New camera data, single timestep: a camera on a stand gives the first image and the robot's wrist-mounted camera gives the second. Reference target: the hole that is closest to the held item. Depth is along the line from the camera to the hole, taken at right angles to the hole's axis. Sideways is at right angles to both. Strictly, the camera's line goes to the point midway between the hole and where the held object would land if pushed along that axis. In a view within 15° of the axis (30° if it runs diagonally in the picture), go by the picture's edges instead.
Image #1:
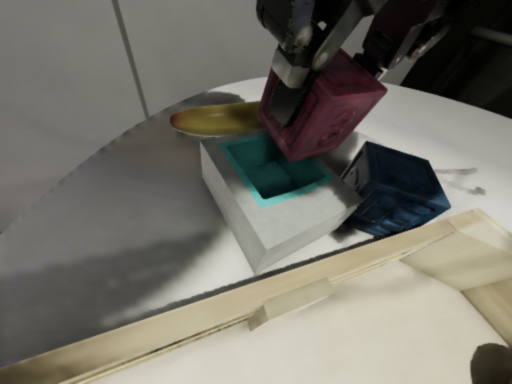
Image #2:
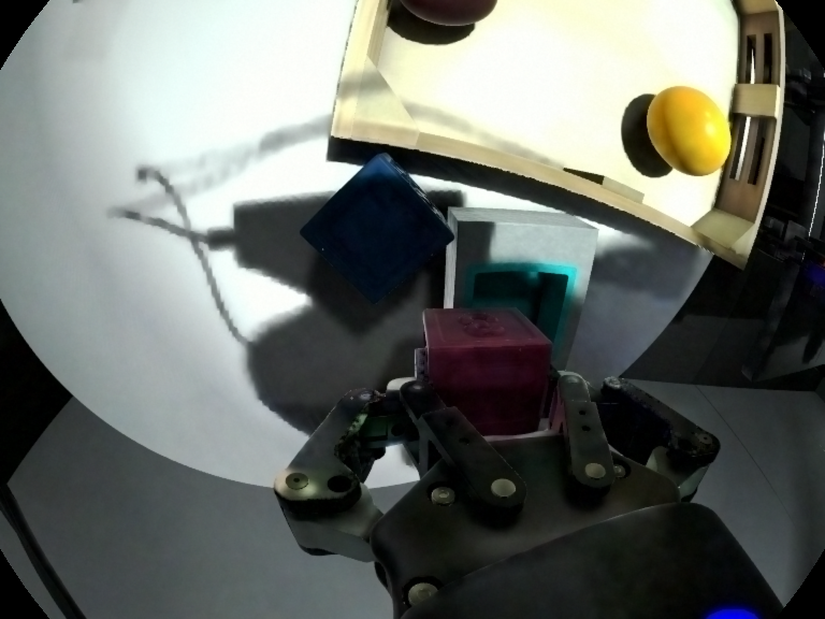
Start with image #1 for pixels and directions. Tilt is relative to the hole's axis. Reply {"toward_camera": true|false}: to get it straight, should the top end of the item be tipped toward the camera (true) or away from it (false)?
{"toward_camera": false}
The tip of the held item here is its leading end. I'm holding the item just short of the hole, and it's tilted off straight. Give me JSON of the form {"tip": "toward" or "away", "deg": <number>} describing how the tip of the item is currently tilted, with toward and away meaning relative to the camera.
{"tip": "away", "deg": 7}
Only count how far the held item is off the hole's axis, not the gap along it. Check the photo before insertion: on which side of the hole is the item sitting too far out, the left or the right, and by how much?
The right, 8.3 mm
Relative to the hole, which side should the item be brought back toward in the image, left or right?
Left
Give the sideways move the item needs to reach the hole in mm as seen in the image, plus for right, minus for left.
-8.3 mm
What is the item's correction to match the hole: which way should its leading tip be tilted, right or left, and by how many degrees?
Right, 8 degrees
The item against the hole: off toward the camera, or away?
away
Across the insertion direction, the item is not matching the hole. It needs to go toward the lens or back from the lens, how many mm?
Toward the lens, 32.8 mm.
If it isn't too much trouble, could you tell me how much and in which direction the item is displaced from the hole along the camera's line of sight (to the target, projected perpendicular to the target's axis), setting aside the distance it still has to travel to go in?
32.8 mm away from the camera
